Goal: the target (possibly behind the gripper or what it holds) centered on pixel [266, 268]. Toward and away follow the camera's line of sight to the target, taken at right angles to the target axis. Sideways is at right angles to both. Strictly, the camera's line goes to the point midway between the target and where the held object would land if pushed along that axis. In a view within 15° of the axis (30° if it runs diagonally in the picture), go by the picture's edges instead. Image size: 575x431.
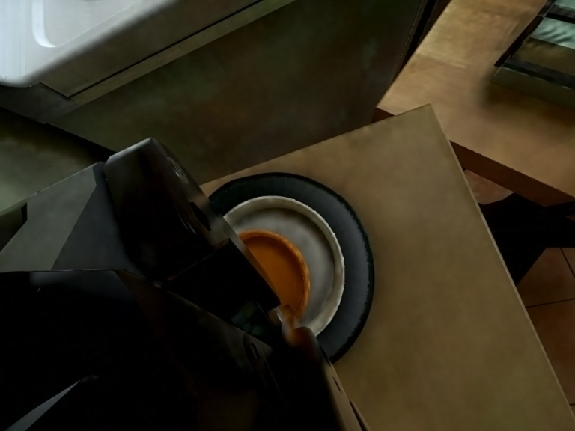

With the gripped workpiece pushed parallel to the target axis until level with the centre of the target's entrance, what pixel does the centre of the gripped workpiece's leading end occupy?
(264, 278)
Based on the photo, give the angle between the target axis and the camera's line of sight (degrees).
20
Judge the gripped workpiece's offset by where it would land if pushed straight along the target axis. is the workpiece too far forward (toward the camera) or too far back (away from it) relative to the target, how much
too far back, 4 mm
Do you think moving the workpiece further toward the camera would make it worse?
No
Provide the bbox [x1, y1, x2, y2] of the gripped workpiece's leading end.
[219, 232, 310, 331]
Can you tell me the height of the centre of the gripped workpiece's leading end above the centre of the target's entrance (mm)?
5
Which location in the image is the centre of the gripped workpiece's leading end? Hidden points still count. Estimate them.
(262, 280)
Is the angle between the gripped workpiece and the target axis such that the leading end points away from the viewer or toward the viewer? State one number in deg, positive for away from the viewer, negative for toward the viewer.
-1
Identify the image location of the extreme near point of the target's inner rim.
(331, 237)
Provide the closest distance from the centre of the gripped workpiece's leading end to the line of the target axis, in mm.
6
